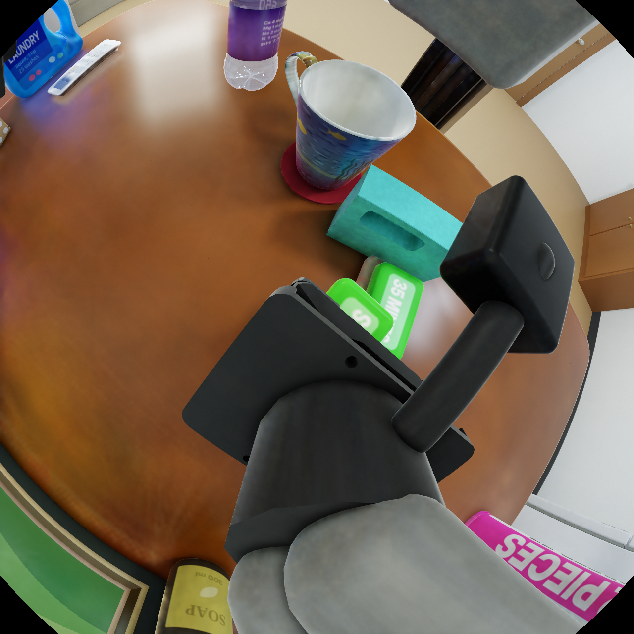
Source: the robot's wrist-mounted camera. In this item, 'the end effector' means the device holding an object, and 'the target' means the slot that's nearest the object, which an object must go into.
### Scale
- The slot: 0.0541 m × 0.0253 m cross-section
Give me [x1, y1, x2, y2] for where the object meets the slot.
[260, 130, 490, 360]
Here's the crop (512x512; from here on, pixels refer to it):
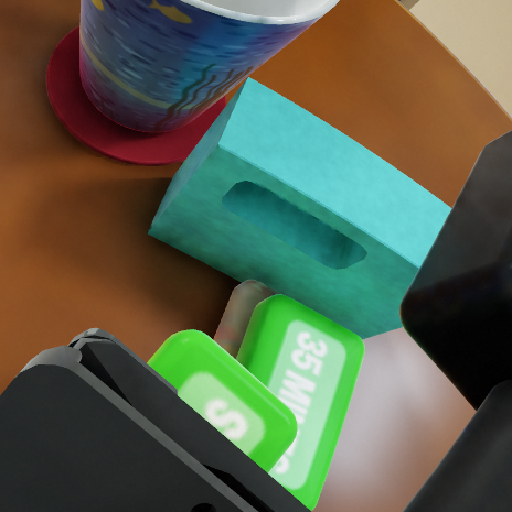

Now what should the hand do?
Tilt the object's rear end 18° to the right and 7° nearer to the camera, pivoting on its leading end. Twist it 2° clockwise, as seen from its rear end. Shift the object 11.0 mm further from the camera. Then push it straight in.

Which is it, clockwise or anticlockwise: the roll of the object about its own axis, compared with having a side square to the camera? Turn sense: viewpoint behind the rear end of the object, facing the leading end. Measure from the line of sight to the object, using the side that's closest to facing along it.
Clockwise

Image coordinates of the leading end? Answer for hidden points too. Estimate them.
(245, 372)

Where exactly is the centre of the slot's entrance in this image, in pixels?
(294, 227)

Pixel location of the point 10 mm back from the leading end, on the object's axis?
(225, 397)

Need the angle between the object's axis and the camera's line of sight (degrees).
80

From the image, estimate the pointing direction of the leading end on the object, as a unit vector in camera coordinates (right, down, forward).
[0.64, -0.77, -0.01]

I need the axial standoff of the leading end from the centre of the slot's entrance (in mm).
60.7

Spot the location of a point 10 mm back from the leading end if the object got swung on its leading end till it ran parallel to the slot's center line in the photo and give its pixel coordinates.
(234, 401)

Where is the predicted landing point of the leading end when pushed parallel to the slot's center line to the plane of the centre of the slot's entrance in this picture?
(302, 213)
